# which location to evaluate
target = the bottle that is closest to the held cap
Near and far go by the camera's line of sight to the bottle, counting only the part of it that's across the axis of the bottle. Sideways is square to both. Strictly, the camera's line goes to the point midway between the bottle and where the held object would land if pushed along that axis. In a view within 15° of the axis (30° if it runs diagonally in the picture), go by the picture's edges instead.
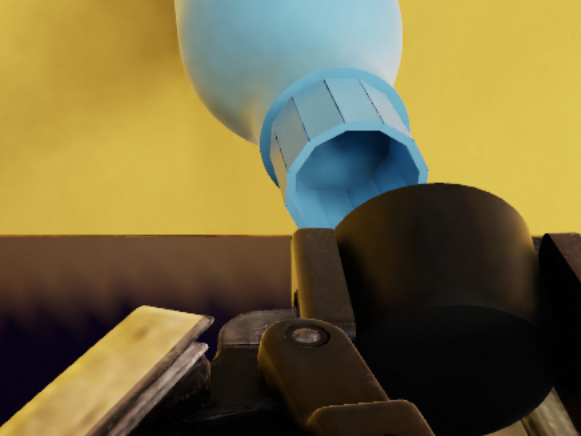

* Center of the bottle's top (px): [356, 188]
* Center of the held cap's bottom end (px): [426, 260]
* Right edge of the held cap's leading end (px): [529, 230]
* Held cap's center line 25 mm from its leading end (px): [444, 371]
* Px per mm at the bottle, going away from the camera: 4.0
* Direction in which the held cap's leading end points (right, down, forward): [0.01, -0.68, 0.73]
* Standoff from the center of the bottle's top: 0.039 m
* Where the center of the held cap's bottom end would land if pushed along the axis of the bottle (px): [377, 165]
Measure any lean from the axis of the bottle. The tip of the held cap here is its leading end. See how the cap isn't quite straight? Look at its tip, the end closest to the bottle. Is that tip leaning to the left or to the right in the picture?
Right
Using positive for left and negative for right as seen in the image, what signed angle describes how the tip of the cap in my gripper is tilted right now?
-12.4°
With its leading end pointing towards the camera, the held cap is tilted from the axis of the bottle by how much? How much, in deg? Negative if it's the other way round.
9.7
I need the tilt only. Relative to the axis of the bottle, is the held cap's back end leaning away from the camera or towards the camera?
Away
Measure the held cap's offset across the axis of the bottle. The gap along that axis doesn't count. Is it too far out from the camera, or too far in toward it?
Too far in toward the camera, 3 mm.
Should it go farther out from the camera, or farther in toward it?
Farther out from the camera, 3 mm.
